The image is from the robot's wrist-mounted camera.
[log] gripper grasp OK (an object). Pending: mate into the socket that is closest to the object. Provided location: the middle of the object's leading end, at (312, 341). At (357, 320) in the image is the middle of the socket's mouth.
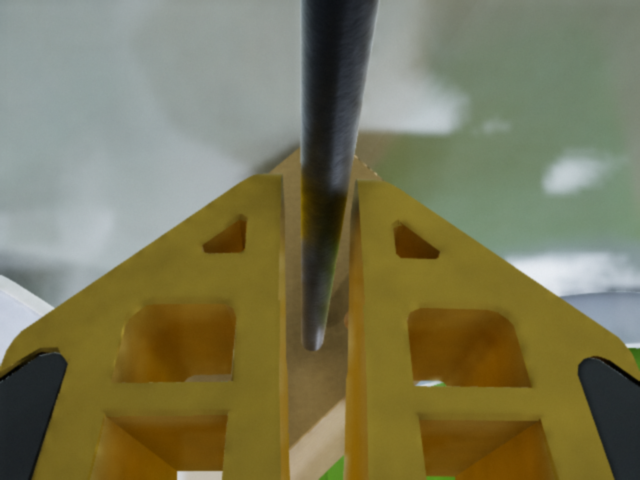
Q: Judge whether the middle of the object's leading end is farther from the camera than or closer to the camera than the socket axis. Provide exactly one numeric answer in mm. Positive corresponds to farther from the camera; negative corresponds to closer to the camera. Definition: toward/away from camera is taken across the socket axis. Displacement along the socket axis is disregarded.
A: -2

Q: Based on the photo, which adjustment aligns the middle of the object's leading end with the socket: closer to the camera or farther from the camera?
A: farther

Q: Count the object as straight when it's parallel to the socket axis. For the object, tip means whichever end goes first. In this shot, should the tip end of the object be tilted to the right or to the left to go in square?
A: It should be tilted to the right.

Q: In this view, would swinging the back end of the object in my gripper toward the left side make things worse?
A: No

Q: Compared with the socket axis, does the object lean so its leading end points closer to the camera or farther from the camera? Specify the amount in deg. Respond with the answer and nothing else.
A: farther, 4 degrees

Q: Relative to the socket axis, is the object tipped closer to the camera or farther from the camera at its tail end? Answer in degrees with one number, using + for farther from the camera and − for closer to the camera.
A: -4
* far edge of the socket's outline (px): (353, 308)
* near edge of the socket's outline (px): (361, 332)
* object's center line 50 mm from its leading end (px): (320, 239)
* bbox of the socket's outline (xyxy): [344, 307, 370, 332]
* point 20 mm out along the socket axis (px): (349, 282)
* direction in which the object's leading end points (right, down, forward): [-0.03, 0.41, 0.91]
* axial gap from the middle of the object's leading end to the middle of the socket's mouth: 2 mm
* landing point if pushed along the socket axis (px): (313, 345)
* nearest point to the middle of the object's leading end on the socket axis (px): (356, 316)
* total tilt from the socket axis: 9 degrees
